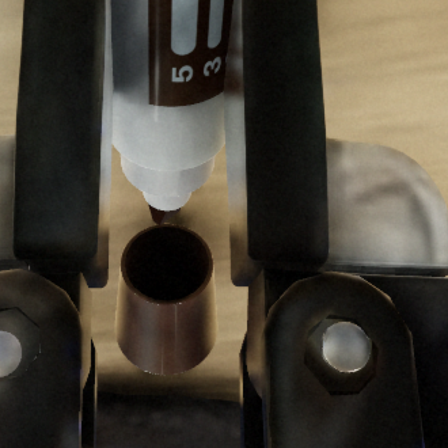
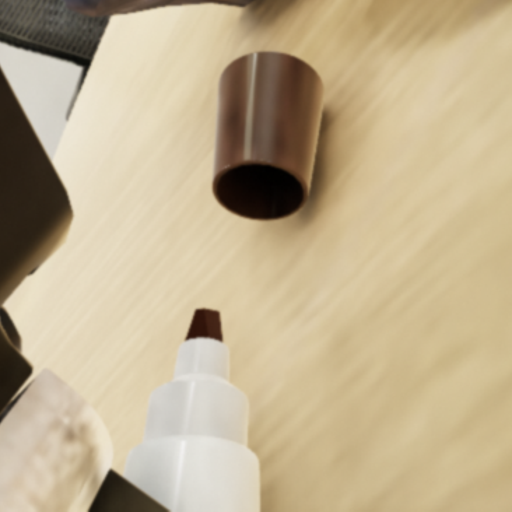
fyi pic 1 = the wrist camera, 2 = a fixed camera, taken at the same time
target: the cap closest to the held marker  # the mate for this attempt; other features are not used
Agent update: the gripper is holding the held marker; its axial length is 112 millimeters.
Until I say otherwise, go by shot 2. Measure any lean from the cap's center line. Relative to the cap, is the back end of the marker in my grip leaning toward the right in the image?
Yes
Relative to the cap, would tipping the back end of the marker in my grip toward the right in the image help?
No
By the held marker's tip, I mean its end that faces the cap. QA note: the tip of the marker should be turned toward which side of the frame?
Right
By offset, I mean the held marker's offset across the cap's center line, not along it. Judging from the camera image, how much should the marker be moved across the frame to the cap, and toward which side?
5.2 mm toward the right
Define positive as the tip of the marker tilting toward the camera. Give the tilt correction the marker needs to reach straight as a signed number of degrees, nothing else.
-1.9
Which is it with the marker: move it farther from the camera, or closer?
Move it farther from the camera, 2.5 mm.
